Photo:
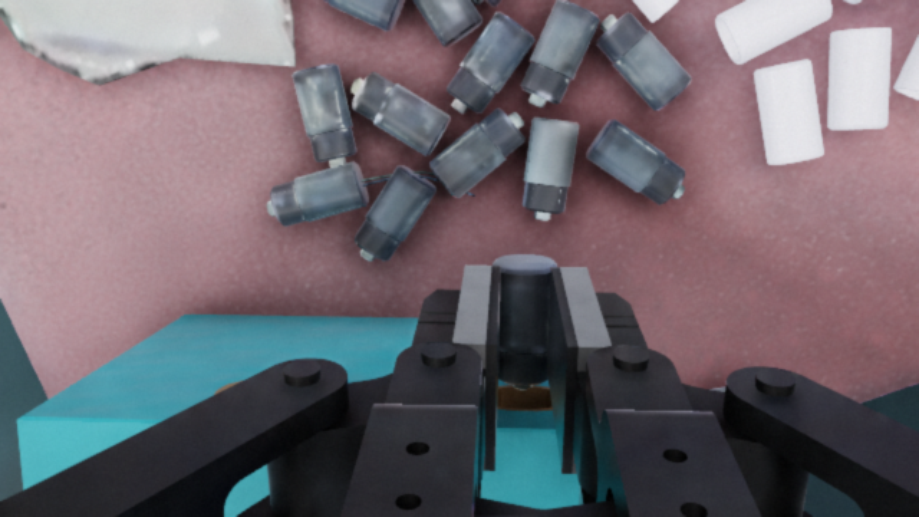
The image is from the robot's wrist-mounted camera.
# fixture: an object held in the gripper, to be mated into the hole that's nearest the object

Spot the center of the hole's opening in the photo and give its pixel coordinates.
(524, 397)

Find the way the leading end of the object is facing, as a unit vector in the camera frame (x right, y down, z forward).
[0.01, 0.94, 0.33]

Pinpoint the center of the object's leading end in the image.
(522, 386)

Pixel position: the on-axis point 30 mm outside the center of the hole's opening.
(526, 250)

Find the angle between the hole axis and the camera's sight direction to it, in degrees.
70

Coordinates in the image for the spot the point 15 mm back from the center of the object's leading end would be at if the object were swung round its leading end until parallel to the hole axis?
(523, 313)

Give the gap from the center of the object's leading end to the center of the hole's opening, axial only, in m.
0.003

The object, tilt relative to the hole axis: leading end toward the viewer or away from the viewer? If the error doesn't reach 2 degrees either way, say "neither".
away

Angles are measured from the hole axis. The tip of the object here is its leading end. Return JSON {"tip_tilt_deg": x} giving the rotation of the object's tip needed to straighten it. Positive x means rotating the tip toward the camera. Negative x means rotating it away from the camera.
{"tip_tilt_deg": 9}

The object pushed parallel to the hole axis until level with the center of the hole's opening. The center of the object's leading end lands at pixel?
(522, 398)

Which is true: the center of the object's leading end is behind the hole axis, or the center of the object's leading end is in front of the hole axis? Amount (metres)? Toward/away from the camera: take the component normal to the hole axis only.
0.000 m

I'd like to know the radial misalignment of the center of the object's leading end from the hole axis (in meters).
0.001
